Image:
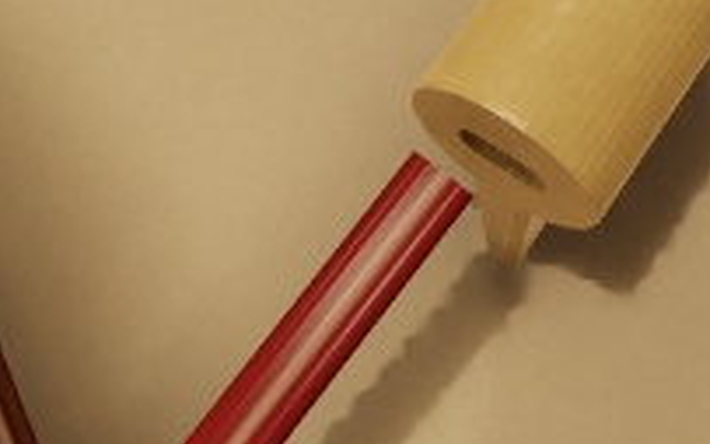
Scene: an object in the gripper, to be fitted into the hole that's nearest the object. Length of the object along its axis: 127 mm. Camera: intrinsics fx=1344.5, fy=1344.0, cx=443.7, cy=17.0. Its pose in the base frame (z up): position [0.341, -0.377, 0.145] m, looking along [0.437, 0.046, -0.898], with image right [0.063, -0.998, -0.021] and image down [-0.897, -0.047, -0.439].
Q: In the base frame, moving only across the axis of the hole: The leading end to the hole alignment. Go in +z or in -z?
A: -z
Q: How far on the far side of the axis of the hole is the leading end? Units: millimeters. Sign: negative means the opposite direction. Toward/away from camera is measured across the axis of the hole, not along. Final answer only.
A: -2
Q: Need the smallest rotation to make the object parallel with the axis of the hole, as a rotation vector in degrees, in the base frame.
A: [5, 8, 4]
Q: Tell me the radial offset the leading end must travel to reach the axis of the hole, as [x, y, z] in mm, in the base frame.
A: [-1.4, -2.3, -2.6]
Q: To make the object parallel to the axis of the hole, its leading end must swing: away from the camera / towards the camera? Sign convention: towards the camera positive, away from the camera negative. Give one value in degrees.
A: -10
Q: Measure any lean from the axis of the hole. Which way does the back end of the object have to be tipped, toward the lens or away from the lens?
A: Toward the lens
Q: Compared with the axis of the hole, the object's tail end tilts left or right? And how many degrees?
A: left, 2°
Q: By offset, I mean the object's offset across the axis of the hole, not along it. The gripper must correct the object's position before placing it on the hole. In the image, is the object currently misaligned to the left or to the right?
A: To the left
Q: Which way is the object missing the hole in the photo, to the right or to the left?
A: It's missing it to the left.
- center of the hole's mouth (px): (502, 160)
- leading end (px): (443, 173)
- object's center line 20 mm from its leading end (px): (281, 381)
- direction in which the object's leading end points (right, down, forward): [0.61, -0.77, 0.18]
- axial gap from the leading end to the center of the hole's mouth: 4 mm
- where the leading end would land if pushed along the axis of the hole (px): (474, 131)
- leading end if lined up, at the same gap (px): (472, 202)
